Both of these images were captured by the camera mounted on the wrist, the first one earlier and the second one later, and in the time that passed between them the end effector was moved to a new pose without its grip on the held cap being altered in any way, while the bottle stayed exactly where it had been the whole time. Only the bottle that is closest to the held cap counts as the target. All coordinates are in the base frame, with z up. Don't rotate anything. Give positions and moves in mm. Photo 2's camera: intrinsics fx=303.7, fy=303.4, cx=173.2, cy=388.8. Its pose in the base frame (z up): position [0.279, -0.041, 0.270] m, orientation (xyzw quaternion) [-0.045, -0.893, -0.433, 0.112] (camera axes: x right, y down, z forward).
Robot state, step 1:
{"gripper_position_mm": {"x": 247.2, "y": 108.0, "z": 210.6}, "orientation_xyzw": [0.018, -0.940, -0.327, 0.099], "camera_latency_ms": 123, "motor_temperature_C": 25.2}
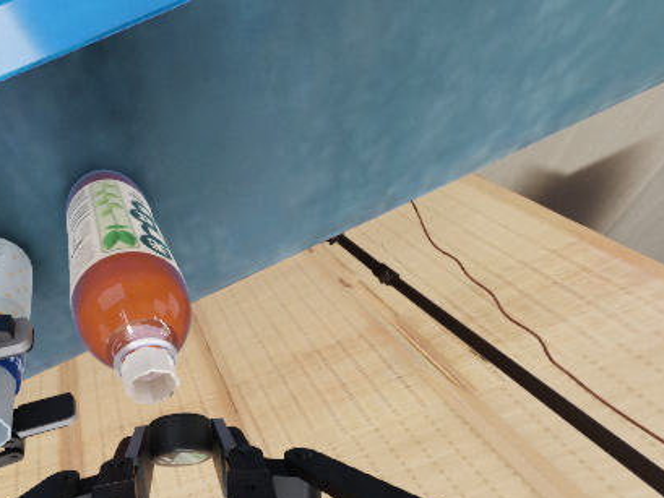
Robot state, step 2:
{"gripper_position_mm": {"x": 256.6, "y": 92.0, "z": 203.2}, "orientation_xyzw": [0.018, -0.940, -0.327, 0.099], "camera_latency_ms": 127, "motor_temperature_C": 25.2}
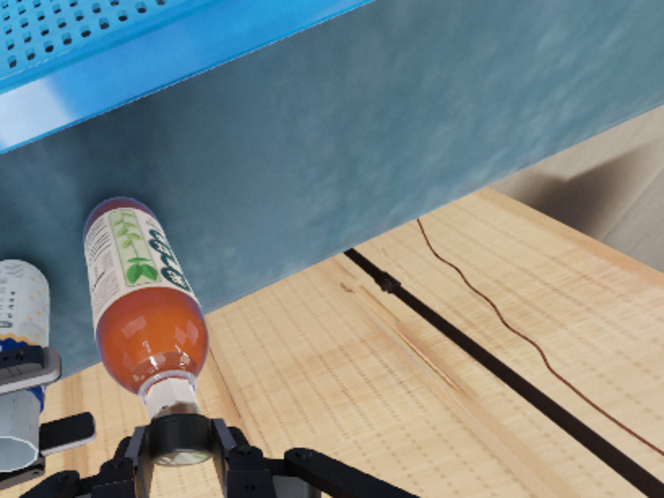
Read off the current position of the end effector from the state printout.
{"x": 256.6, "y": 92.0, "z": 203.2}
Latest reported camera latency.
127 ms
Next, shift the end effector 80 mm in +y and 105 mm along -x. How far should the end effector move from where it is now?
{"x": -105.0, "y": 80.0, "z": 0.0}
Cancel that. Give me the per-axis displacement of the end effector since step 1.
{"x": 9.4, "y": -16.0, "z": -7.4}
